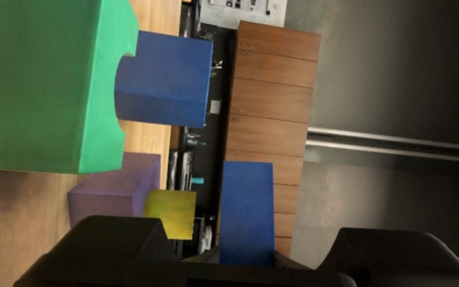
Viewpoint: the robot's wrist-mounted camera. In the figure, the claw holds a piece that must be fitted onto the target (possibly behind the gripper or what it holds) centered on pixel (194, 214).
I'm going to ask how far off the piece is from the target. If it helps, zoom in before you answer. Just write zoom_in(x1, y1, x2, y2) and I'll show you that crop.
zoom_in(170, 117, 340, 287)
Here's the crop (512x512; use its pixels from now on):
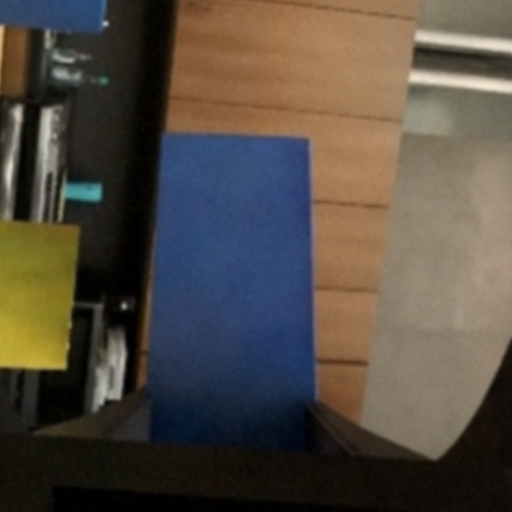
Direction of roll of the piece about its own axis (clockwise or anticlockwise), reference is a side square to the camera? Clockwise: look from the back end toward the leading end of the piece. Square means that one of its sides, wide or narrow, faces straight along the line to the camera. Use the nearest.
Clockwise
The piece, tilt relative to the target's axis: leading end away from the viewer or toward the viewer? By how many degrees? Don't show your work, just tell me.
12° away
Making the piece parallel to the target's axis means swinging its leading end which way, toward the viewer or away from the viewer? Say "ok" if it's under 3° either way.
Toward
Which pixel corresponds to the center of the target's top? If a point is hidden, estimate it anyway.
(73, 295)
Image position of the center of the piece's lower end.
(165, 298)
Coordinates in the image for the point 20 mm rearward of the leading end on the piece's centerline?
(237, 302)
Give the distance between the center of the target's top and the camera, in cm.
19.4 cm
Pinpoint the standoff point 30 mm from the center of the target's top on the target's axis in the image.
(179, 300)
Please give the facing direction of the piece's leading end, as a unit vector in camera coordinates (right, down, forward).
[-1.00, -0.02, 0.08]
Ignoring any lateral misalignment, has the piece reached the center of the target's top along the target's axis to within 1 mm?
No
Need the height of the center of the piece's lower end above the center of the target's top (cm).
2.53
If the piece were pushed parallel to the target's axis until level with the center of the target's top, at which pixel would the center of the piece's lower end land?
(73, 293)
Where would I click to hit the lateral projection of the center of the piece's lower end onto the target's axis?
(163, 299)
